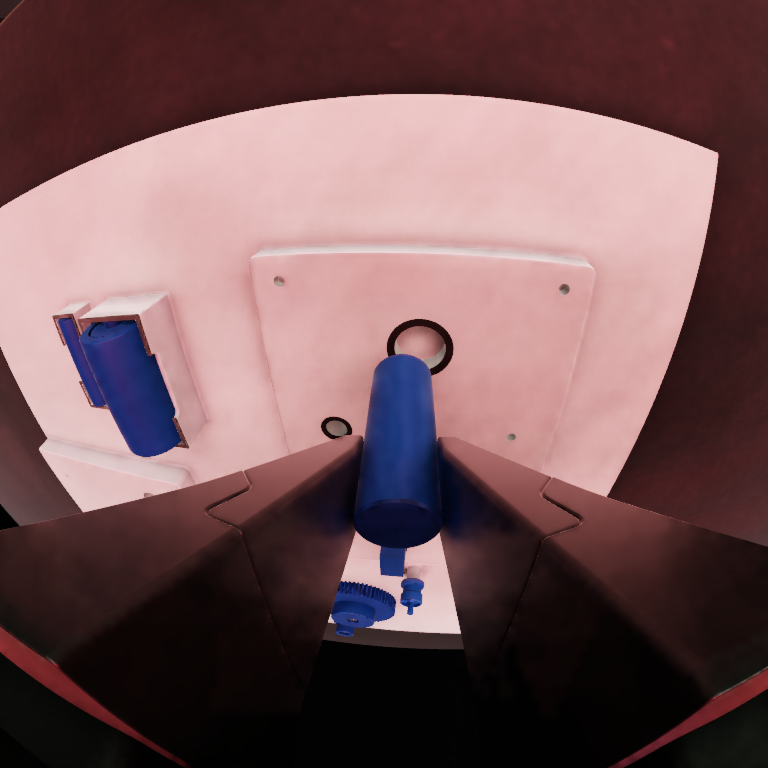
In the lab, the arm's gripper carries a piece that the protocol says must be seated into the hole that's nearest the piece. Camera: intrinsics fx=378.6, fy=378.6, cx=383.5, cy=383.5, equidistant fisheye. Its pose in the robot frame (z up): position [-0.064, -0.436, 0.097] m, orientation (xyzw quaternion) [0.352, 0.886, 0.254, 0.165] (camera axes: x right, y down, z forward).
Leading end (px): (402, 378)
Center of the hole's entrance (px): (419, 349)
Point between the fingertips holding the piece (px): (405, 450)
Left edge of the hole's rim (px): (394, 346)
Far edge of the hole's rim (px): (417, 371)
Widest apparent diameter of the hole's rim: 52 px
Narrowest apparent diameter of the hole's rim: 45 px
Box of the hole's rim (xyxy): [394, 326, 445, 371]
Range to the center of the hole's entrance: 12.6 cm
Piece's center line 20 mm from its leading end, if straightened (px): (395, 425)
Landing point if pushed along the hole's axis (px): (407, 341)
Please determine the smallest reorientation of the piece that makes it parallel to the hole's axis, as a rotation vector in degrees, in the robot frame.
[2, 2, 0]
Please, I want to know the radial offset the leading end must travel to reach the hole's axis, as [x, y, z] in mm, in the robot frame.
[-1.3, 4.9, 0.0]
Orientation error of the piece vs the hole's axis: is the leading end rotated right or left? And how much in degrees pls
3° left
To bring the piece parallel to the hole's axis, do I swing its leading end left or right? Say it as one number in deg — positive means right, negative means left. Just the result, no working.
3
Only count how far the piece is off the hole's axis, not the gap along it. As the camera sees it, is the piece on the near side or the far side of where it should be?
the near side
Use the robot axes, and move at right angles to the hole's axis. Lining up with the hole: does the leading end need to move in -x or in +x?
-x
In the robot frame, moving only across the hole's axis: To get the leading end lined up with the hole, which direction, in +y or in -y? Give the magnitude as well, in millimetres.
4.9 mm +y
